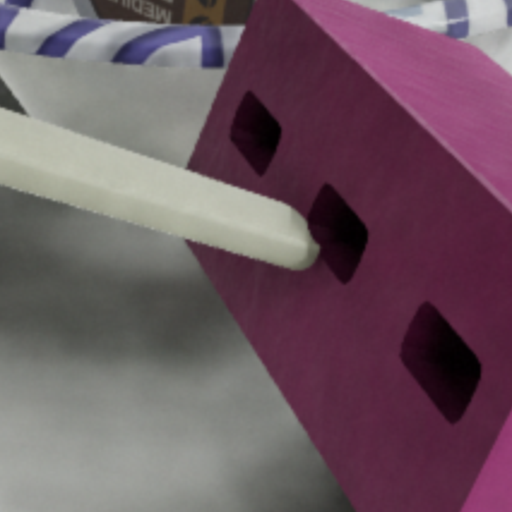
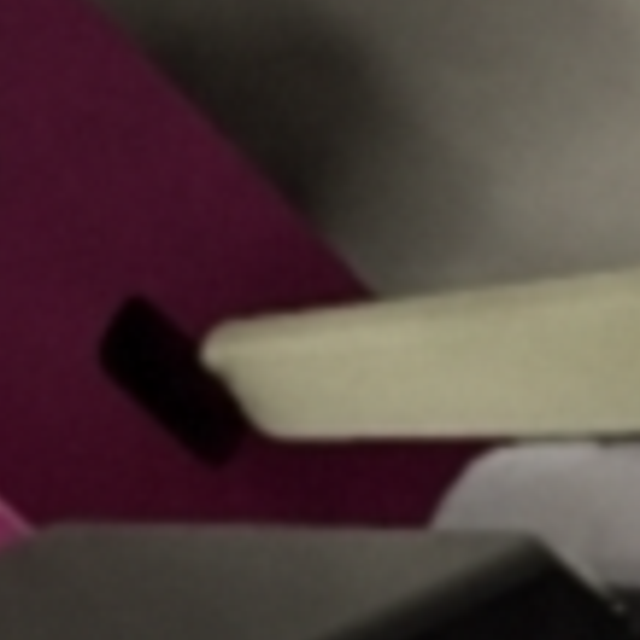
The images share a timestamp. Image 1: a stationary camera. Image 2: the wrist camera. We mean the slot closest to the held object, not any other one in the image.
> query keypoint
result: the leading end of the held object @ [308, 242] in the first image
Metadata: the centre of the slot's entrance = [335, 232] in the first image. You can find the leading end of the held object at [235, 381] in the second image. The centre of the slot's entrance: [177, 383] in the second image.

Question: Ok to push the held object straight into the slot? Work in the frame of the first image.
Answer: Not yet. Tilt the held object's back end 3° toward the bottom of the picture, pivoting on its leading end. Turn it 5° counterclockwise, as seen from its back end. Move the held object 2 mm toward the top of the picture and 5 mm to the near side. Then push it straight in.
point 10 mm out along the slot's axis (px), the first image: [254, 211]
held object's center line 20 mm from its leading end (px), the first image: [144, 190]
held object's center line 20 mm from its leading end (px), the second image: [422, 368]
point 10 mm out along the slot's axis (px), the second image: [264, 368]
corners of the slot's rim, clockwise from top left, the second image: [132, 284], [260, 406], [221, 479], [88, 357]
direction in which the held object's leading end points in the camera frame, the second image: [-0.69, 0.08, 0.72]
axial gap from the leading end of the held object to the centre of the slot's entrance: 0 mm
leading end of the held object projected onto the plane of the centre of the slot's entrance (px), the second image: [233, 381]
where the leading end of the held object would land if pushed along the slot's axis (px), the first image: [310, 242]
